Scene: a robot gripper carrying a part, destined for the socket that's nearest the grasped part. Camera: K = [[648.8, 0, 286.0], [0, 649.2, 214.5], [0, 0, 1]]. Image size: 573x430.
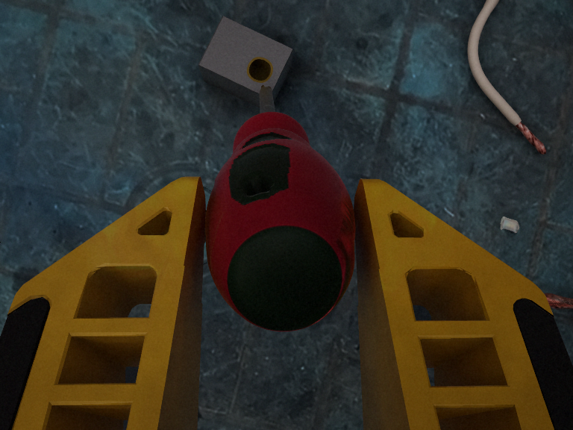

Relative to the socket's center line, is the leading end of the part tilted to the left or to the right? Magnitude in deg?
left, 0.3 deg
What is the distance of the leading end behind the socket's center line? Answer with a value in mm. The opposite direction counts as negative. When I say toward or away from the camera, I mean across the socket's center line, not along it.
-10
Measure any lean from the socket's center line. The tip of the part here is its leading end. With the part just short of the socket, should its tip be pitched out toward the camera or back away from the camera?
Out toward the camera
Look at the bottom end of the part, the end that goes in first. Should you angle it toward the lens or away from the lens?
toward
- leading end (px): (265, 88)
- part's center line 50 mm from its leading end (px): (266, 106)
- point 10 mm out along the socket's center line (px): (259, 63)
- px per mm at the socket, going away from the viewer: 2.1
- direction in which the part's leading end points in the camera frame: [-0.04, -0.32, 0.95]
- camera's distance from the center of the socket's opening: 31.8 cm
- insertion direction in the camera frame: [-0.03, 0.07, 1.00]
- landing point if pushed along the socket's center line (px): (265, 89)
